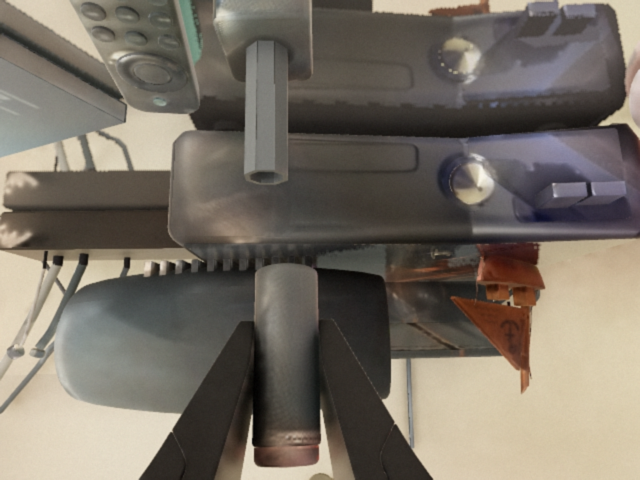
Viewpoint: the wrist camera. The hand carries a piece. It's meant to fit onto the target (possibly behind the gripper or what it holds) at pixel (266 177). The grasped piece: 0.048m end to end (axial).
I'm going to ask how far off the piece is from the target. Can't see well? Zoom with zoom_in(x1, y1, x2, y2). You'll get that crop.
zoom_in(100, 80, 460, 440)
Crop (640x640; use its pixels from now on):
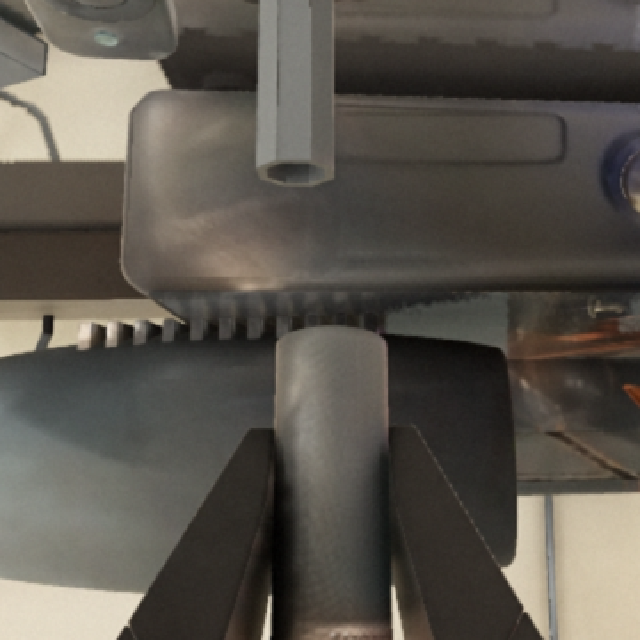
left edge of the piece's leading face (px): (276, 345)
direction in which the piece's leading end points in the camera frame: [-0.03, -0.91, 0.42]
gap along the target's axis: 27.4 mm
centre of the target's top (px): (296, 173)
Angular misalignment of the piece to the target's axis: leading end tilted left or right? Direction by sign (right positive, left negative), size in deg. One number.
0
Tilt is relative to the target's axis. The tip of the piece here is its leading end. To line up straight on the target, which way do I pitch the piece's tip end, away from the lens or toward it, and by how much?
Toward the lens, 13°
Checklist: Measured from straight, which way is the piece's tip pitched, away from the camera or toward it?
The tip is pitched 13° away from the camera.
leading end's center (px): (331, 346)
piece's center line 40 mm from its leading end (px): (331, 624)
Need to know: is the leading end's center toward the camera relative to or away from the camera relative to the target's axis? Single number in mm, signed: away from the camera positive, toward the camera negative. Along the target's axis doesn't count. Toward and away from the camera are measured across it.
2.5
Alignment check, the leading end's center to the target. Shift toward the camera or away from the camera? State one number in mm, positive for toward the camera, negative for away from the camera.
2.5
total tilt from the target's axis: 13°
